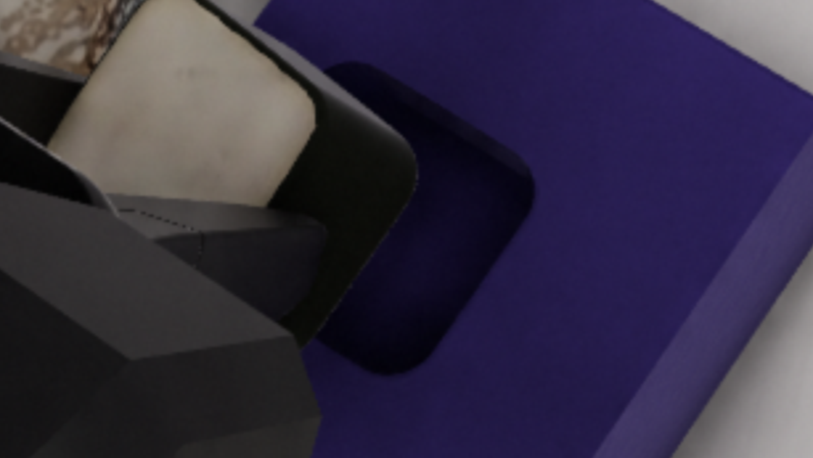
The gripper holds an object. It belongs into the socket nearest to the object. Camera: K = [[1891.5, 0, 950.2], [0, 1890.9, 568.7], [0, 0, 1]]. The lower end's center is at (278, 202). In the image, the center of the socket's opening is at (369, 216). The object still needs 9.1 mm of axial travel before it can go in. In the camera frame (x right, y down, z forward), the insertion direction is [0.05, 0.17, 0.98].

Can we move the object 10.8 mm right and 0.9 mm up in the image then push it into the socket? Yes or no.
No. Tilt the object's rear end 15 degrees right, pivoting on its lower end. Roll it 6 degrees counterclockwise, as seen from its rear end. Then make that move, and push it straight in.

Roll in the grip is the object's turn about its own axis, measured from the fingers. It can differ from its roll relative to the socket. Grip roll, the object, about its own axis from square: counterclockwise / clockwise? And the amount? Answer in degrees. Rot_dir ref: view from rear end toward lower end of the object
clockwise, 6 degrees

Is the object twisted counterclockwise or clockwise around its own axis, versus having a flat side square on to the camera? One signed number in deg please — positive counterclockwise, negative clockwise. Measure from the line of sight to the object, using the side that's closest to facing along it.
-11

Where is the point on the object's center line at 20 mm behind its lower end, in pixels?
(189, 158)

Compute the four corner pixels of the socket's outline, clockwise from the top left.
(337, 42), (555, 175), (403, 395), (184, 255)

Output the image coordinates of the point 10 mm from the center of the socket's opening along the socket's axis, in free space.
(346, 192)

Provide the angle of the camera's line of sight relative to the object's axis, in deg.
41 degrees

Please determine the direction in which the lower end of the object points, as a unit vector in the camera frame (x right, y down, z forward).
[0.31, 0.13, 0.94]

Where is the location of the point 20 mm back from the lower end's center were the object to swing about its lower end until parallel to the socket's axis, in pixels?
(222, 151)

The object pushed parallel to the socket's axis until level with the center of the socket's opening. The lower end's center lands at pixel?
(302, 222)
